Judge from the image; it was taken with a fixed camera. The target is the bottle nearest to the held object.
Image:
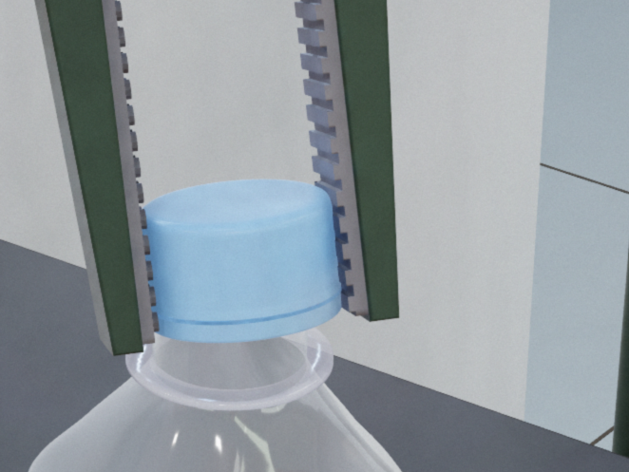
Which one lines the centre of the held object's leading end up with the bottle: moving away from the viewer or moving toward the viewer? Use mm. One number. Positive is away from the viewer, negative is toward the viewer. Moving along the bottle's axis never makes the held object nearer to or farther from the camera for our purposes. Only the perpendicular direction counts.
0.8
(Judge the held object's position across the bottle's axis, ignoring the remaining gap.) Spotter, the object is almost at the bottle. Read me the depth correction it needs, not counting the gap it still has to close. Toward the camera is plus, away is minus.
-0.8 mm
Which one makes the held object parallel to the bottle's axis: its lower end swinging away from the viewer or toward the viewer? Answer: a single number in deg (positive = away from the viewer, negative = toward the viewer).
12
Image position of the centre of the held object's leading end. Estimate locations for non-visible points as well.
[244, 314]
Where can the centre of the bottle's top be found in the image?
[229, 351]
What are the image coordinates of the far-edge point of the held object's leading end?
[247, 288]
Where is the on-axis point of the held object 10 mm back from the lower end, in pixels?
[239, 254]
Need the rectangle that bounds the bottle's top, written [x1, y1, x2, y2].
[125, 303, 334, 403]
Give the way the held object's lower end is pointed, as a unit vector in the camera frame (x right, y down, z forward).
[0.07, 0.96, 0.28]
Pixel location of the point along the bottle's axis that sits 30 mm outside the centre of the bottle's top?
[233, 184]
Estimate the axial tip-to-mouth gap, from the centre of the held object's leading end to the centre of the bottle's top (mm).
7.3
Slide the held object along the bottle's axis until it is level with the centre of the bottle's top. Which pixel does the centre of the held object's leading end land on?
[244, 354]
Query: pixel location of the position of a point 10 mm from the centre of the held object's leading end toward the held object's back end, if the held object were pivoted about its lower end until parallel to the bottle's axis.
[246, 259]
